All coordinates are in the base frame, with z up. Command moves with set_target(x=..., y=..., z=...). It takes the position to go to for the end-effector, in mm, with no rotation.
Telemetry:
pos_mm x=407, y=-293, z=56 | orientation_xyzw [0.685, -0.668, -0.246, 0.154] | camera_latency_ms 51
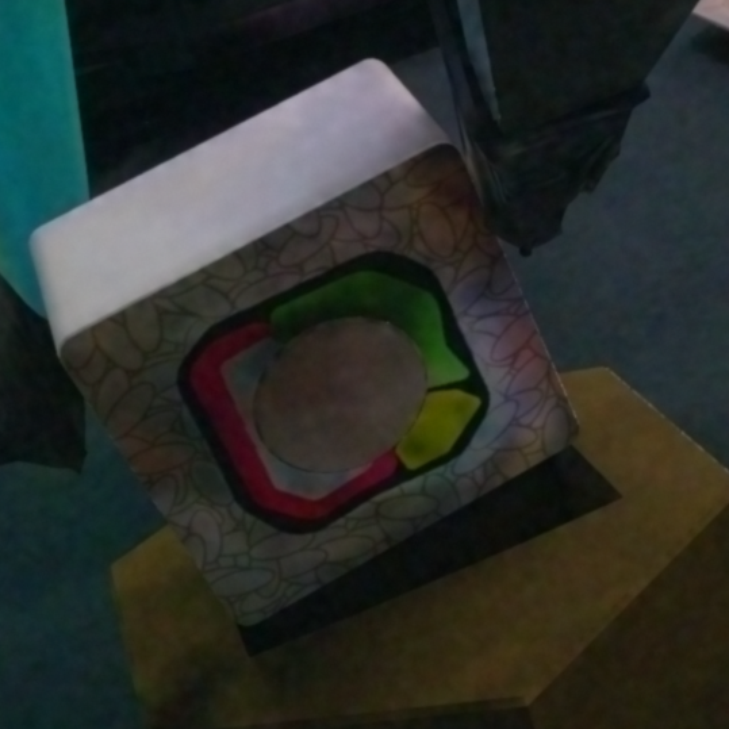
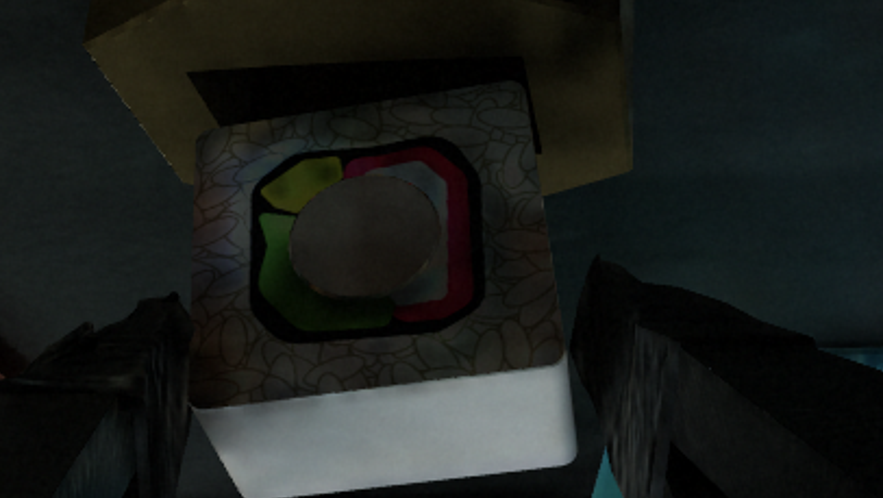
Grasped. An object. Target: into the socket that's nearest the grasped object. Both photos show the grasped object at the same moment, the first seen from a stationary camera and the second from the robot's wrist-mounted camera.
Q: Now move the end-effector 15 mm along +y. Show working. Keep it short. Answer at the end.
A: Now at x=407, y=-293, z=56
Move by x=0, y=15, z=0
x: 407 + 0 = 407
y: -293 + 15 = -278
z: 56 + 0 = 56
Answer: set_target(x=407, y=-278, z=56)
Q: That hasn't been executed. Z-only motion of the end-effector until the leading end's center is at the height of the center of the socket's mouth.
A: set_target(x=407, y=-293, z=50)
